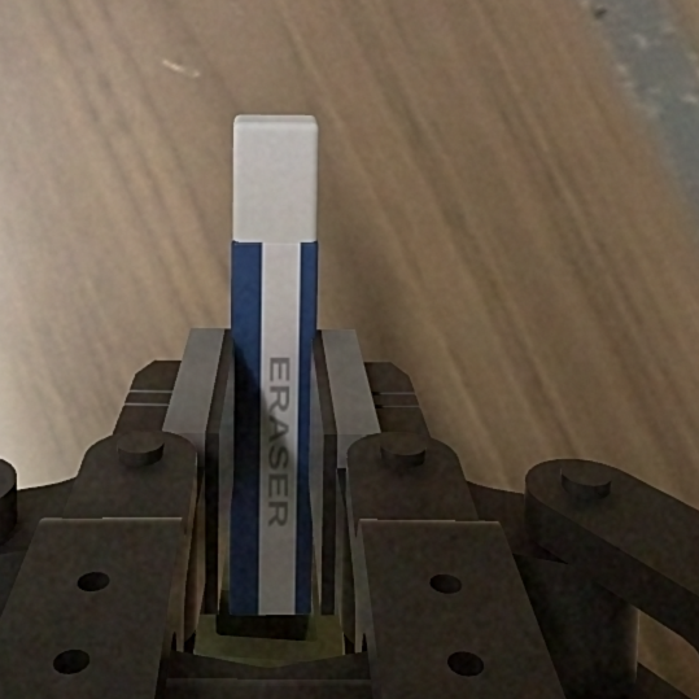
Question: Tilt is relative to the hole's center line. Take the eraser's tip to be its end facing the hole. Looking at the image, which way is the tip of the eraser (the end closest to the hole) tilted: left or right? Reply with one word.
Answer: right
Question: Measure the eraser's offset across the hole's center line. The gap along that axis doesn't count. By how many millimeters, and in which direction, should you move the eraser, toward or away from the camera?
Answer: 1.8 mm away from the camera
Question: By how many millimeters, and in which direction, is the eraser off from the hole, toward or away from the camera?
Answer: 1.8 mm toward the camera
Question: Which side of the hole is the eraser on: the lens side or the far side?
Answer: the lens side
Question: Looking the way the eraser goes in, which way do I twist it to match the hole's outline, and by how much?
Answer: Counterclockwise, 2°
